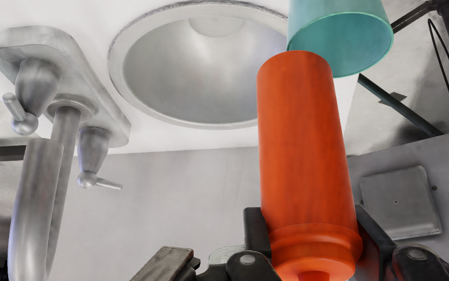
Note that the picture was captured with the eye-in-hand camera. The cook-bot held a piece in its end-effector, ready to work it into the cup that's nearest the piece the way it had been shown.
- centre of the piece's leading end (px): (293, 77)
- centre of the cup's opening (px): (338, 48)
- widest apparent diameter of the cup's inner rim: 104 px
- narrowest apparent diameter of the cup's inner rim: 61 px
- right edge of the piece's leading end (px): (331, 71)
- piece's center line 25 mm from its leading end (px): (297, 118)
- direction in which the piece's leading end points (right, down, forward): [0.04, -0.78, 0.62]
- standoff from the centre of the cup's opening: 11.8 mm
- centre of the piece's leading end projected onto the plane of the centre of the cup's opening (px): (291, 57)
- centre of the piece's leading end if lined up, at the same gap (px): (342, 69)
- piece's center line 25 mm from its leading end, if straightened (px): (297, 123)
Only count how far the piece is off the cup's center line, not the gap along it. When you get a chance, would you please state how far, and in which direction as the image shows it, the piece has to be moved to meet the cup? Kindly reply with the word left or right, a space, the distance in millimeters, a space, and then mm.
right 22.0 mm
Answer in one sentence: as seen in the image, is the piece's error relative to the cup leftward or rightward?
Its error is leftward.
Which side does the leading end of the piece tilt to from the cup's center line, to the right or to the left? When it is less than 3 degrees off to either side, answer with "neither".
neither
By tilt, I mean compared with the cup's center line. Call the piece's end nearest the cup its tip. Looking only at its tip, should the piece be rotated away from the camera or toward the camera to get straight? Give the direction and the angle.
Toward the camera, 10°
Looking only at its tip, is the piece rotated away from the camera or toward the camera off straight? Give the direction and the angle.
Away from the camera, 10°
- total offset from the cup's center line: 22.0 mm
